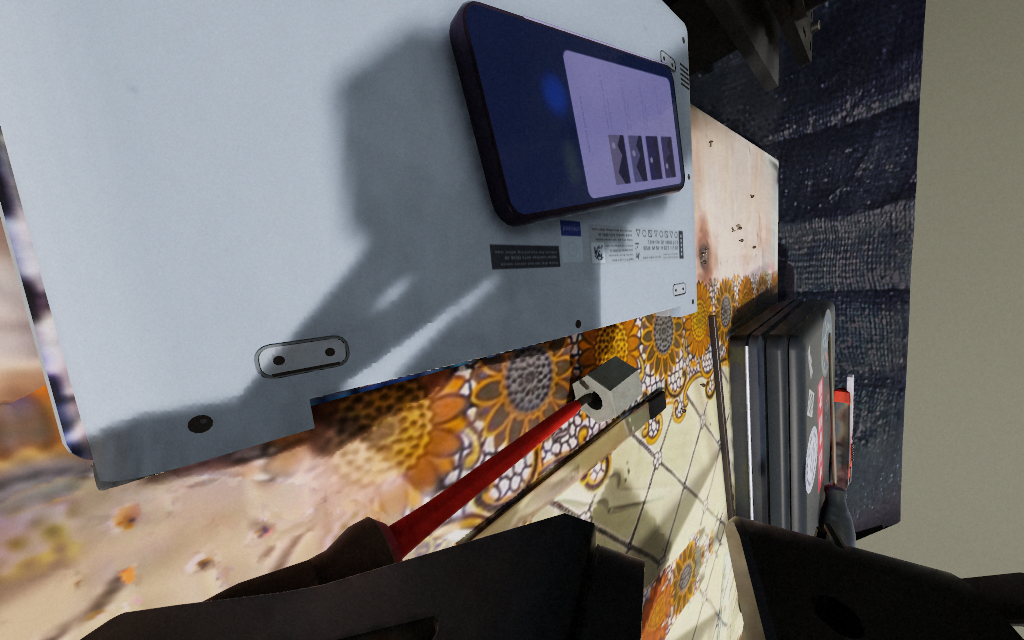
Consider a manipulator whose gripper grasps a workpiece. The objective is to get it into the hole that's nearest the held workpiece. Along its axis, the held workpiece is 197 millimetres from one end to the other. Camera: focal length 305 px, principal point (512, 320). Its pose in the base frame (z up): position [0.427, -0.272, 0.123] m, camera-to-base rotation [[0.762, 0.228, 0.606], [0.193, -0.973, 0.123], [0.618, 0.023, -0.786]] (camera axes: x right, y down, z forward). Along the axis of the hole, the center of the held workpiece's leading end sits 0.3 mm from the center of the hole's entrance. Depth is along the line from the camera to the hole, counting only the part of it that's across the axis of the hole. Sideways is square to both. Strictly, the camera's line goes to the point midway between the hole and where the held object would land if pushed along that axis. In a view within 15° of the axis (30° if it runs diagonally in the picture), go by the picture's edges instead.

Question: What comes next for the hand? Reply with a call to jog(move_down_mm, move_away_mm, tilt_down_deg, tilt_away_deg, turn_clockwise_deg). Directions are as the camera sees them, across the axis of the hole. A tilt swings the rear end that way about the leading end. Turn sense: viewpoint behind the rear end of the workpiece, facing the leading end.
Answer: jog(2.6, 2.4, 1, 10, 0)
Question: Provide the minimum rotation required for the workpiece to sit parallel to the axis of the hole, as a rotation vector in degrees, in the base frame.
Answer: [4, -6, 7]
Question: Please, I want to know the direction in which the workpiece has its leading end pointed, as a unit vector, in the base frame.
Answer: [0.91, 0.41, -0.12]
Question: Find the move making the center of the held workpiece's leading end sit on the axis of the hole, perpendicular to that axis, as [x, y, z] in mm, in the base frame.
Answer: [1.8, -3.1, -0.2]
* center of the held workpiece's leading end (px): (591, 393)
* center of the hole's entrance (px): (592, 399)
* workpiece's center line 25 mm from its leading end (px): (563, 413)
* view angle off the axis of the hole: 49 degrees
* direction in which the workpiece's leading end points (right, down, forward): [0.69, -0.19, 0.69]
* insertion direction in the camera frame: [0.75, -0.30, 0.58]
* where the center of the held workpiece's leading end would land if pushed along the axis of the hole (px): (592, 393)
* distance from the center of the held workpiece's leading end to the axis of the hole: 4 mm
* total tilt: 10 degrees
